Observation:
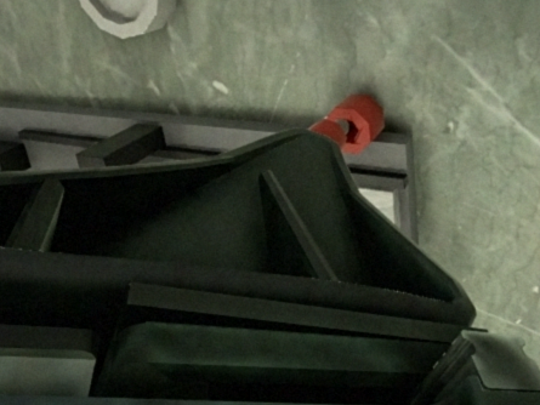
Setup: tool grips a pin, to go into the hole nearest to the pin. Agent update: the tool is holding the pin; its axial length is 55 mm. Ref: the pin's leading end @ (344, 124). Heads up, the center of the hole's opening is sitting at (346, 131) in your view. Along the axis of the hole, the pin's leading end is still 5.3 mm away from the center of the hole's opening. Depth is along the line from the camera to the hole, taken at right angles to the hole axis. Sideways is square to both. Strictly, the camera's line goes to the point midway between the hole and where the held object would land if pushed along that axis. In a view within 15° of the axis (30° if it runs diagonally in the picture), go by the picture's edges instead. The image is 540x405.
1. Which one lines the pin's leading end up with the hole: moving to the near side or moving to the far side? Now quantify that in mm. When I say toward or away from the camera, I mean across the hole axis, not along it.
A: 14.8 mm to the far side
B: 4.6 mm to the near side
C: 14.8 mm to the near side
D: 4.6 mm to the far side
D

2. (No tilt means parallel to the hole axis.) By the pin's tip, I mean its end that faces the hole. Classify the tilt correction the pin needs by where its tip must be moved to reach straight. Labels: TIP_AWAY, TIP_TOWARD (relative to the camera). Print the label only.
TIP_TOWARD

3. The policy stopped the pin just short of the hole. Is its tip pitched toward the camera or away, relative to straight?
Its tip is pitched away from the camera.
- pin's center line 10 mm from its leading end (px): (332, 134)
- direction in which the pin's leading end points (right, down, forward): [0.39, -0.26, 0.88]
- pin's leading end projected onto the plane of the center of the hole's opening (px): (350, 118)
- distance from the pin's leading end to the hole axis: 5.2 mm
